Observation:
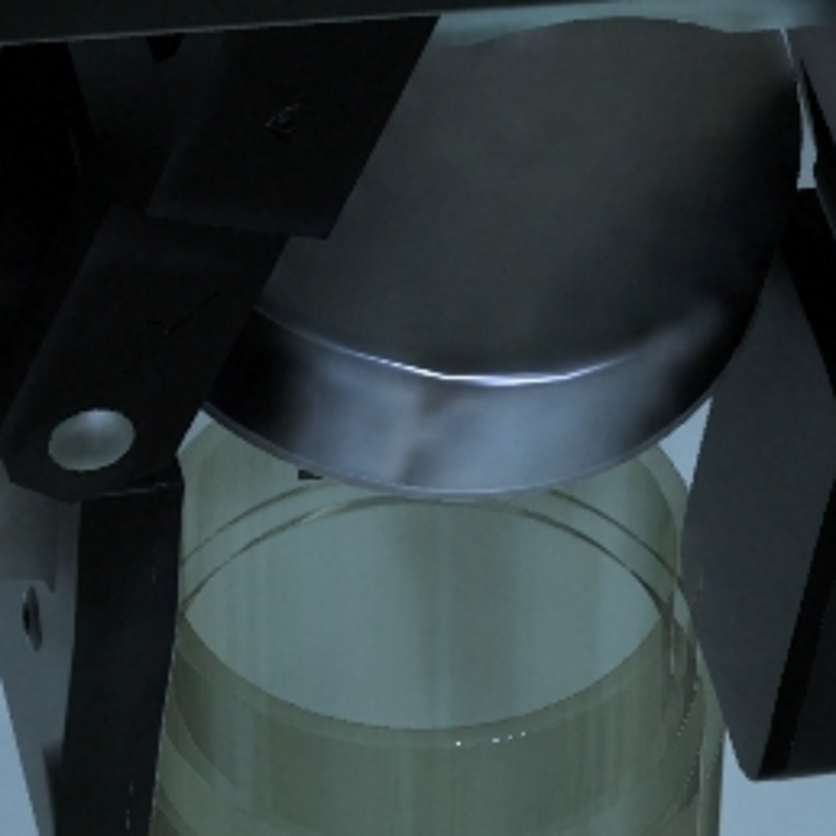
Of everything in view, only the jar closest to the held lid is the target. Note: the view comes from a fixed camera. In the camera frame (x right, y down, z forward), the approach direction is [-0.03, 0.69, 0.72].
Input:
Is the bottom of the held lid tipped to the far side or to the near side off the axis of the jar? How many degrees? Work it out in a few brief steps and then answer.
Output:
Bottom at (427, 208)
10 mm back along its center line: (450, 119)
If it were straight, that would be at (427, 88)
The difference has a component of 25.3 px to the near side
At about 10.19 px/mm, that's 25.3 / 10.19 = 2.5 mm
Its top leans asin(2.5 / 10) = 14° that way, so its bottom points to the far side
So: far side, 14°

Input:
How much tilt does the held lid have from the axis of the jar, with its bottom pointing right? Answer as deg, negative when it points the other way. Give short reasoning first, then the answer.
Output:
Bottom at (427, 208)
10 mm back along its center line: (450, 119)
If it were straight, that would be at (427, 88)
The difference has a component of 23.3 px right
At about 15.86 px/mm, that's 23.3 / 15.86 = 1.5 mm
Its top leans asin(1.5 / 10) = 9° that way, so its bottom points left
So: -9

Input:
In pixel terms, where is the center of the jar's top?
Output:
(422, 541)

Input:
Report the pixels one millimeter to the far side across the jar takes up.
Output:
10.2

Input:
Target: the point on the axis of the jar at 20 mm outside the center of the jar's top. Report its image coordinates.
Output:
(422, 324)

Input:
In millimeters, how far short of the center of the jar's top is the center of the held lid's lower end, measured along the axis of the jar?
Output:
30.5 mm

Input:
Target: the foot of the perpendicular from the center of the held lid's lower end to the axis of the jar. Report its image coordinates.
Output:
(422, 203)

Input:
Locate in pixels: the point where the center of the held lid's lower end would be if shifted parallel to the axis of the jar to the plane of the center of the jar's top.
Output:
(427, 546)
